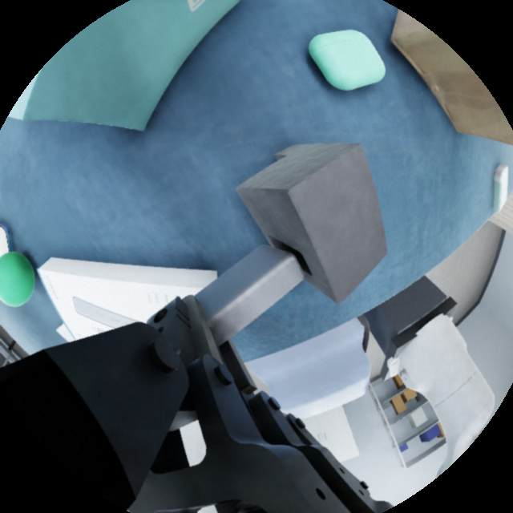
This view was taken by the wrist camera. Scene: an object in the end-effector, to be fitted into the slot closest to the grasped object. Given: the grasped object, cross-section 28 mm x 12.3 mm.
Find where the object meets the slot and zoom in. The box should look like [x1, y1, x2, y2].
[180, 200, 340, 360]
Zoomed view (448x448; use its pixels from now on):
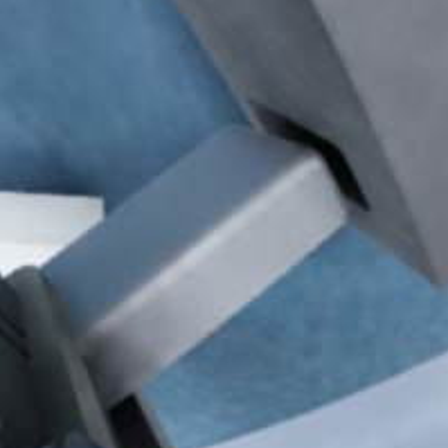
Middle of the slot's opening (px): (303, 149)
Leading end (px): (289, 161)
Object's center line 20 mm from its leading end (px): (185, 243)
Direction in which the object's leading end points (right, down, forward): [0.78, -0.59, 0.20]
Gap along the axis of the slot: 2.9 mm
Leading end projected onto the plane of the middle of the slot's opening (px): (304, 149)

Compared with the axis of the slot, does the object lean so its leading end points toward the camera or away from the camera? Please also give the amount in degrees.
5.1° away

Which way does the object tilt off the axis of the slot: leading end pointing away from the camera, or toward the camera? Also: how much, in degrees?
5.1° away

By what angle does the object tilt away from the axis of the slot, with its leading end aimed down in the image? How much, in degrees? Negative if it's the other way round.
+0.3

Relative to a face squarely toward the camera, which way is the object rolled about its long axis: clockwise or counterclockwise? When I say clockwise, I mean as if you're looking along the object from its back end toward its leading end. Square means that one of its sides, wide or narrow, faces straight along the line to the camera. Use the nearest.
Clockwise

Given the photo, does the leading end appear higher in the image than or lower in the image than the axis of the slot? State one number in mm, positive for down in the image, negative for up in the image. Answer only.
+0.1

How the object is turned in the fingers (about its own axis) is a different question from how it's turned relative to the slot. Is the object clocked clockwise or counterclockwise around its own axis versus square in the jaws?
Counterclockwise

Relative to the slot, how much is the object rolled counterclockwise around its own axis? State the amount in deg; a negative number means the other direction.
+7.1
